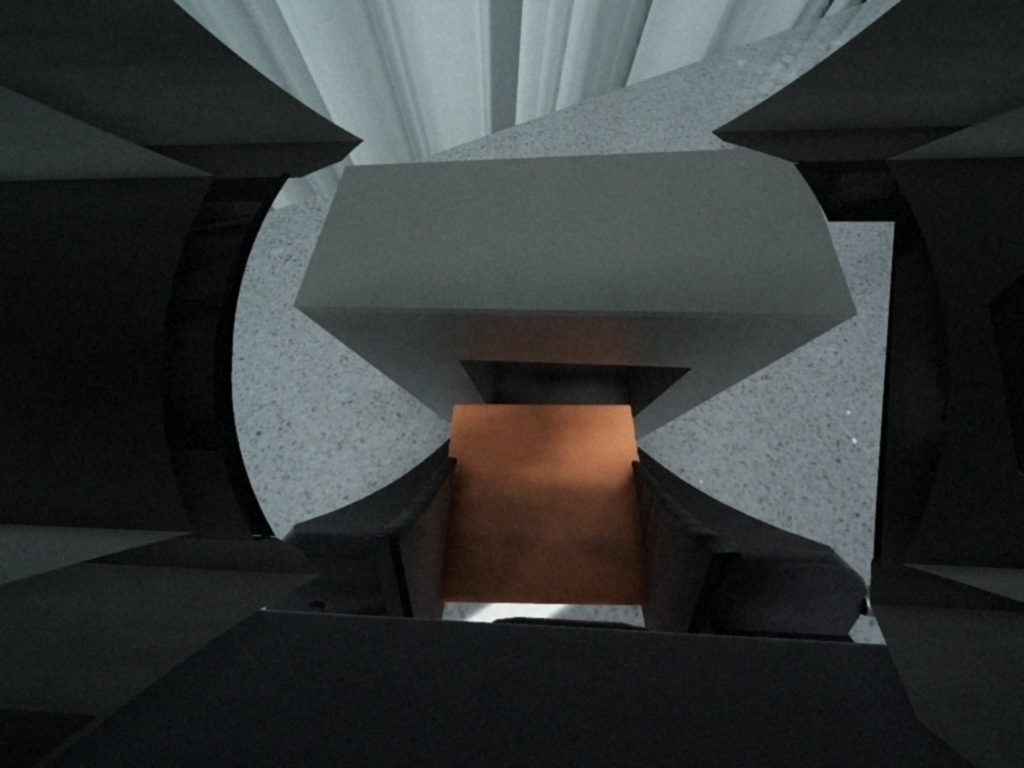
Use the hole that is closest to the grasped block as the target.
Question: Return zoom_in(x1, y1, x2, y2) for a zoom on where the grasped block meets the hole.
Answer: zoom_in(270, 180, 790, 700)
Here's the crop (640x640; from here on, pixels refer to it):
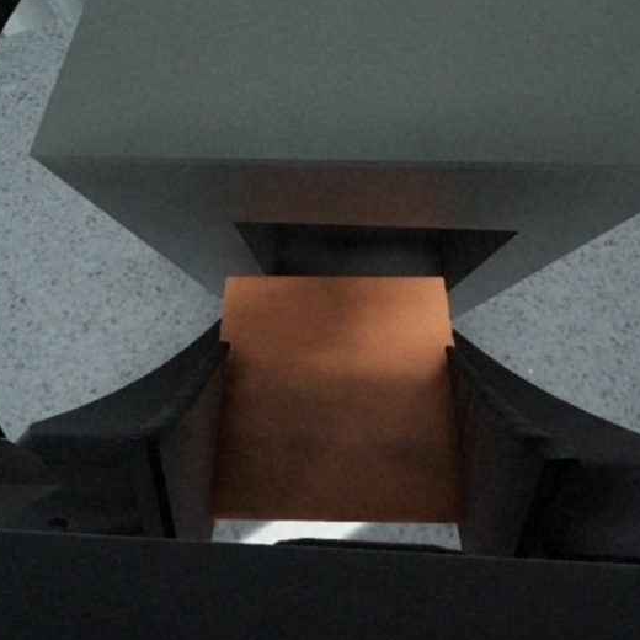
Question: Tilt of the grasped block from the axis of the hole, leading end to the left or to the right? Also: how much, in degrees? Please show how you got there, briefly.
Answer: Leading end at [328, 304]
50 mm back along its center line: [332, 464]
If it were straight, that would be at [320, 462]
The difference has a component of 12.4 px to the right
At about 3.27 px/mm, that's 12.4 / 3.27 = 3.8 mm
Its back end leans asin(3.8 / 50) = 4° that way, so its leading end points to the left
So: Left, 4°
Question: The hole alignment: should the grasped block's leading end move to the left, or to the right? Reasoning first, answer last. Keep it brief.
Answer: Leading end at [328, 304], hole at [361, 267]
Gap along the axis ≈ 7.8 mm
Pushed straight in, it lands at [329, 283]
Its miss has a component of 30.5 px to the left
Scale that way ≈ 3.0 px/mm
Offset = 30.5 / 3.0 = 10.2 mm
So: Right
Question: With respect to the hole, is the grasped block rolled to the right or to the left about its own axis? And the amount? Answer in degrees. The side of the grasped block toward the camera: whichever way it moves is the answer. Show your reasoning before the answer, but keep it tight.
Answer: Across its leading end, its midline runs from [241, 304] to [416, 305]
Matched to the hole, that would run from [242, 305] to [418, 303]
So it's rolled about 4° to the right
So: Right, 4°
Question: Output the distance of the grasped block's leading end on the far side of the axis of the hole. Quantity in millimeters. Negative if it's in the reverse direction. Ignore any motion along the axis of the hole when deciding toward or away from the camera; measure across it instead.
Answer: 21.4
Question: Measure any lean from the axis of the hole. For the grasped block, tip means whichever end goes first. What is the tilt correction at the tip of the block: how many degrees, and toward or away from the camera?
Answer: 4° toward the camera
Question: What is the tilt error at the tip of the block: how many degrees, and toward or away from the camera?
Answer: 4° away from the camera
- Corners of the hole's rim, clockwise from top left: [231, 221], [520, 231], [443, 296], [273, 286]
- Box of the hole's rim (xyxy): [231, 221, 520, 296]
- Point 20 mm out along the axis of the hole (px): [359, 332]
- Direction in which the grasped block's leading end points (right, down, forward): [0.01, -0.91, 0.41]
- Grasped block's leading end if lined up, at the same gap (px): [360, 291]
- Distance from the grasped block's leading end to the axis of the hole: 23.7 mm
